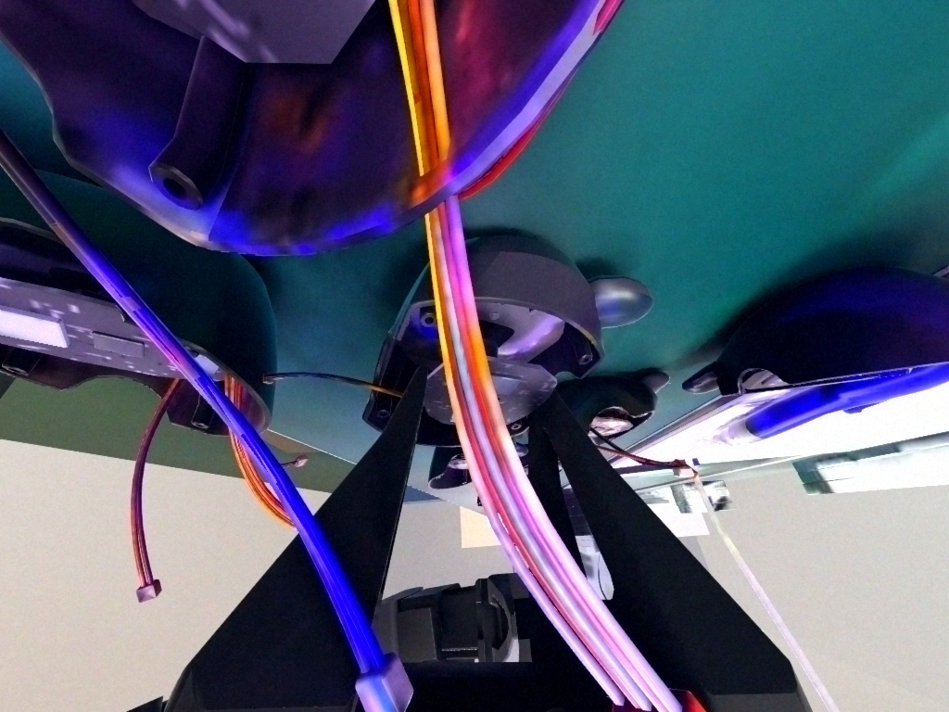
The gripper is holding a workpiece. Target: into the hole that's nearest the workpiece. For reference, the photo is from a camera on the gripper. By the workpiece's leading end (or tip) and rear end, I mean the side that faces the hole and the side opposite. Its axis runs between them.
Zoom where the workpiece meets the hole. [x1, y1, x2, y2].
[440, 280, 550, 390]
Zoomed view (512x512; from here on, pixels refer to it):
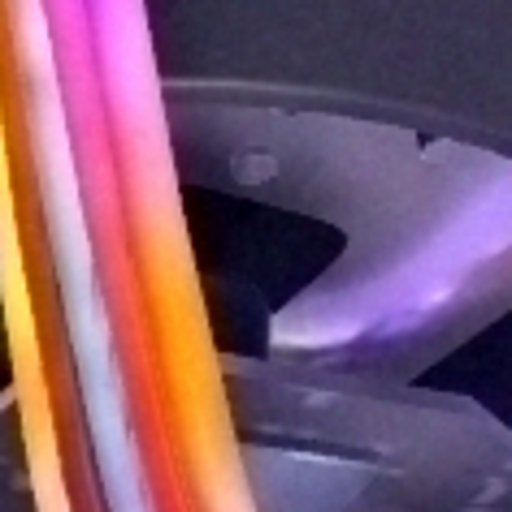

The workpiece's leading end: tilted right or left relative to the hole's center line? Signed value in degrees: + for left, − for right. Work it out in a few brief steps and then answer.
Leading end at (201,298)
10 mm back along its center line: (196,400)
If it were straight, that would be at (211,400)
The difference has a component of 15.2 px left
At about 12.13 px/mm, that's 15.2 / 12.13 = 1.3 mm
Its rear end leans asin(1.3 / 10) = 7° that way, so its leading end points right
Answer: -7

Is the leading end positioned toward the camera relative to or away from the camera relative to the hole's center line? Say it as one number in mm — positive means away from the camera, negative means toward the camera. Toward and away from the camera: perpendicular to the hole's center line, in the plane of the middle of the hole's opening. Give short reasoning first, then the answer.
Leading end at (201,298), hole at (200,267)
Gap along the axis ≈ 3.2 mm
Pushed straight in, it lands at (198,267)
Its miss has a component of 0.8 px toward the camera
Scale that way ≈ 6.17 px/mm
Offset = 0.8 / 6.17 = 0.1 mm
Answer: -0.1
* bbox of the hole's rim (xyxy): [39, 171, 369, 345]
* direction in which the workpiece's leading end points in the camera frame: [0.06, -0.87, 0.49]
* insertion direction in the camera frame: [-0.07, -0.87, 0.49]
